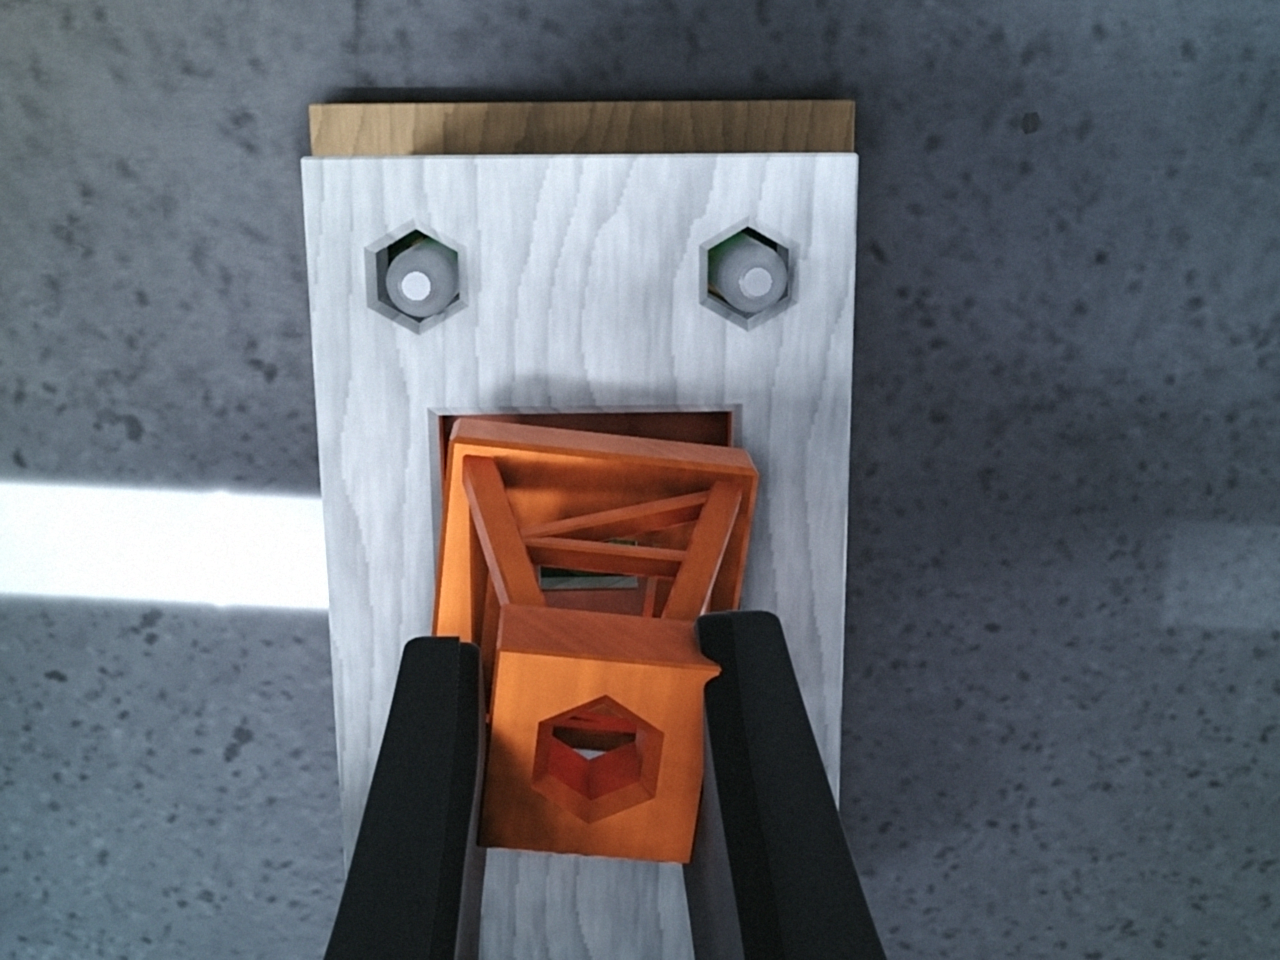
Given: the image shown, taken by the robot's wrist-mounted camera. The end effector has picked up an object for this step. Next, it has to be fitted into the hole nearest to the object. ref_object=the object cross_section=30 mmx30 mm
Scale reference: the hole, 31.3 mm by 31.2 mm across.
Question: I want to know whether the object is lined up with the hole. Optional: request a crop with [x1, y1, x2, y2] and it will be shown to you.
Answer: [380, 410, 910, 940]
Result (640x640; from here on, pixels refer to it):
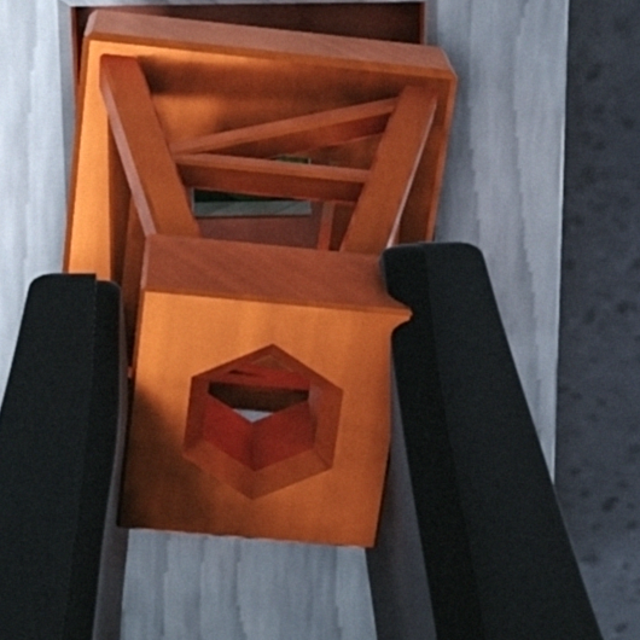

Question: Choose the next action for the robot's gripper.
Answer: Swing the object's back end 3 degrees toward the viewer, pivoting on its leading end. Twist it 7 degrees anticlockwise, as seen from its back end. Then push it straight in.

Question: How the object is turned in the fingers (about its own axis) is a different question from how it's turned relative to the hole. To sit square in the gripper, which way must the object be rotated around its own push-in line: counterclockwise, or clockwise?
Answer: It must be rotated counterclockwise, by 7 degrees.

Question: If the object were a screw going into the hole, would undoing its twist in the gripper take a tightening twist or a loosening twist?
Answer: It would take a loosening twist of 7 degrees.

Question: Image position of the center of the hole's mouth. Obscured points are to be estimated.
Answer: (251, 176)

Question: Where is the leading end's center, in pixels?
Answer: (249, 193)

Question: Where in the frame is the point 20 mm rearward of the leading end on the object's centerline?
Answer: (254, 287)

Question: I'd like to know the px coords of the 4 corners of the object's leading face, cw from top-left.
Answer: (90, 6), (446, 45), (396, 365), (60, 334)

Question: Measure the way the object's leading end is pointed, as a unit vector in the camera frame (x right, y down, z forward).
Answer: [-0.06, -0.29, 0.95]

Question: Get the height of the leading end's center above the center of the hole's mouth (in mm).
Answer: 4.5

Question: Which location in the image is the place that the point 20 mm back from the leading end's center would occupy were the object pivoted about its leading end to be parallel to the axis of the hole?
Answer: (250, 272)

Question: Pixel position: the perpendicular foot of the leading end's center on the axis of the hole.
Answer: (251, 191)

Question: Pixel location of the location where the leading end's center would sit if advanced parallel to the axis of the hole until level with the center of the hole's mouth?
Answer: (249, 177)
